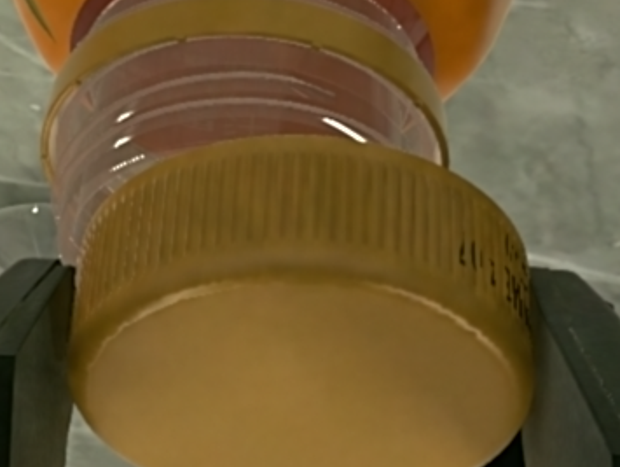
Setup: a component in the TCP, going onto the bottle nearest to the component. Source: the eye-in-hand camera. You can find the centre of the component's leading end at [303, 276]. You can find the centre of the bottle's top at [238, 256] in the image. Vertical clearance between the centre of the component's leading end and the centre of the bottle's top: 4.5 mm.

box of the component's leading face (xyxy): [81, 133, 528, 394]
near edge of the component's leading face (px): [314, 133]
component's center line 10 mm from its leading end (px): [300, 374]
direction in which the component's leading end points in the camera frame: [0.04, -0.69, 0.72]
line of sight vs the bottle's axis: 56°
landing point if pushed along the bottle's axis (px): [305, 234]
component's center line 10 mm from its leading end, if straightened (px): [300, 375]
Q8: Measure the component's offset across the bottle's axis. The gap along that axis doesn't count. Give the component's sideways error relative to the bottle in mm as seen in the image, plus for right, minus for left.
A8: +6.1 mm
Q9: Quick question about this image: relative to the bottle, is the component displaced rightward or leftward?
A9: It's displaced rightward.
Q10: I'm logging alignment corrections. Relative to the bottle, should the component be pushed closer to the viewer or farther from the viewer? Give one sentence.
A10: It should be pushed farther from the viewer.
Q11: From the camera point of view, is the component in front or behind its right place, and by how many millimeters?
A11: In front, 4.1 mm
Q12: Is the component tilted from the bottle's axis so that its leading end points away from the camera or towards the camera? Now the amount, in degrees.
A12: away, 1°
